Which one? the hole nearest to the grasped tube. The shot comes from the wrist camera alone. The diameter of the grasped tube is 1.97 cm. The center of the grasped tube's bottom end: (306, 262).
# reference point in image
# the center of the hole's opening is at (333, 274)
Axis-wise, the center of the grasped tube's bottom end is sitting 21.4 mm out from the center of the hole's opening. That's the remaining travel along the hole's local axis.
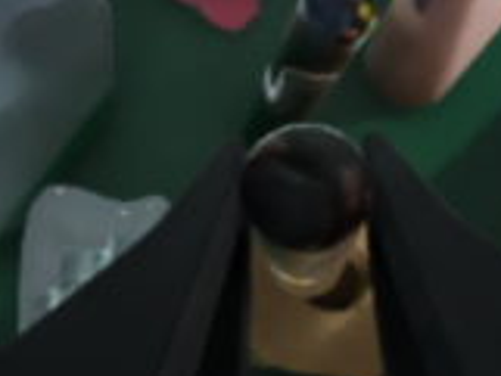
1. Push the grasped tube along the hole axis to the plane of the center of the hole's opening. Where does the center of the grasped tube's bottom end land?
(295, 273)
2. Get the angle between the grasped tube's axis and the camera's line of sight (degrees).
7
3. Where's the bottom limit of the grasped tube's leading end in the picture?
(305, 297)
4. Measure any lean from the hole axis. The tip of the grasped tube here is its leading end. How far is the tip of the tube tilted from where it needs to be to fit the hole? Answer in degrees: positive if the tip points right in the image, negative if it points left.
+9°
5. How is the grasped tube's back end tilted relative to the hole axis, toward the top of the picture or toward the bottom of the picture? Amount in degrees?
3° down
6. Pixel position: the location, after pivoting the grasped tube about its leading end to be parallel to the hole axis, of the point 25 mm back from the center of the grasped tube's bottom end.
(322, 246)
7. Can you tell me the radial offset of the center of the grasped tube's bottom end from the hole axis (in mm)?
11.8
